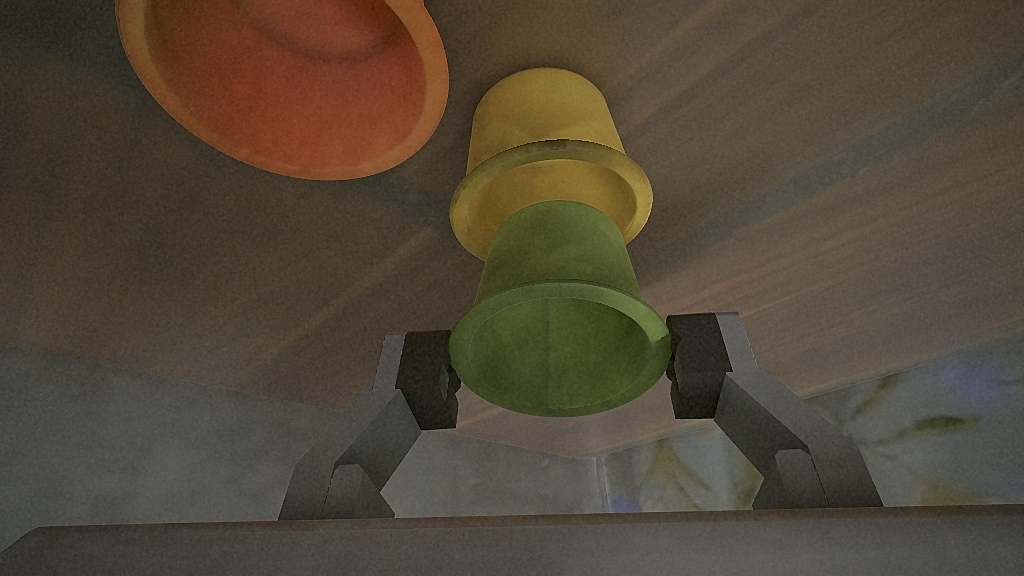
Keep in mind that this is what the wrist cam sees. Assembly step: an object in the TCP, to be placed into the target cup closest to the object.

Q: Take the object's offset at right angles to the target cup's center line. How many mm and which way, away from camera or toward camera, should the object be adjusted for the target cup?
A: 3.6 mm toward the camera.
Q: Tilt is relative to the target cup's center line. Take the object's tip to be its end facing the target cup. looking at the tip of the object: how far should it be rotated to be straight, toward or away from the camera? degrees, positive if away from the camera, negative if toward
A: -14.1°
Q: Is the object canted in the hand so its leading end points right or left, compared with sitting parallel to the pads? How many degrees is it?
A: Right, 0.7°
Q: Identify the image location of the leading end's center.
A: (556, 251)
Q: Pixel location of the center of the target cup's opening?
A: (551, 221)
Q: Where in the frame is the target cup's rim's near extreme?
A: (544, 161)
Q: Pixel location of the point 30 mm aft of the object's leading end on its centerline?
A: (558, 336)
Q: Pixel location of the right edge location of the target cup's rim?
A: (636, 210)
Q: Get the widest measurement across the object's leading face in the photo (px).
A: 134 px
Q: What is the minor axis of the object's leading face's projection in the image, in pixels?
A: 99 px
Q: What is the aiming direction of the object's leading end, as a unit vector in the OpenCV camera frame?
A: [0.04, -0.71, 0.70]
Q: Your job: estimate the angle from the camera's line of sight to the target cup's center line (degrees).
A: 52.6°
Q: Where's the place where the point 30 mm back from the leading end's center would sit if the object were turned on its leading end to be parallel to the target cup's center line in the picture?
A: (568, 351)
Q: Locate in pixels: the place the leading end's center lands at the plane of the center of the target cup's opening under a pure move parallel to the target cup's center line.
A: (553, 228)
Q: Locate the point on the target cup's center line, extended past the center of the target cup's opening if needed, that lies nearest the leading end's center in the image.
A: (553, 244)
